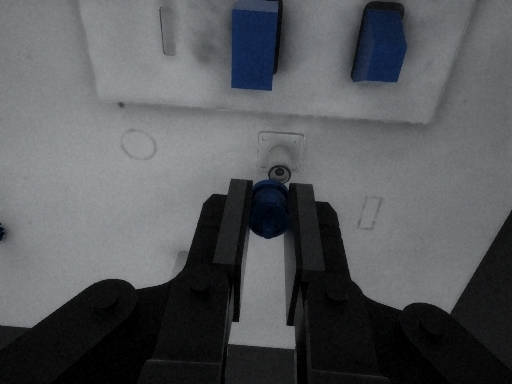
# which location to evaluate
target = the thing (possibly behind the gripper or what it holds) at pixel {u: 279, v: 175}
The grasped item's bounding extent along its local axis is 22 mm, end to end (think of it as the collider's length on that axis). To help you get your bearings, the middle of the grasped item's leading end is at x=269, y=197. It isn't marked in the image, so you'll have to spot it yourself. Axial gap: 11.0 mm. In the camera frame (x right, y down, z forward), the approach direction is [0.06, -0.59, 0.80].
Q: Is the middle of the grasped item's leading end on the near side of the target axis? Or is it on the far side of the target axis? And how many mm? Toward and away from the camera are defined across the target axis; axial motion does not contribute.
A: 1.6 mm to the far side

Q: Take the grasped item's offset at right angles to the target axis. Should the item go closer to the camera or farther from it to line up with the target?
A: Closer

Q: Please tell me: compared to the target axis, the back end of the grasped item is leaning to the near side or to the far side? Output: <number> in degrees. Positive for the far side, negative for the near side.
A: -8

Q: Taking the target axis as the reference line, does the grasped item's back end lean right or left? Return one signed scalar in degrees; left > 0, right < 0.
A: -1

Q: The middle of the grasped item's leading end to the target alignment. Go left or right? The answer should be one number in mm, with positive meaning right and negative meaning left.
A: 3.4
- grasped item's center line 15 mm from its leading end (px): x=268, y=221
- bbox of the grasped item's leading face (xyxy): [248, 178, 290, 214]
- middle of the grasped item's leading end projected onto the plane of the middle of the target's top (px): x=270, y=179
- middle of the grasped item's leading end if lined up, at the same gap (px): x=279, y=193
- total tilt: 8°
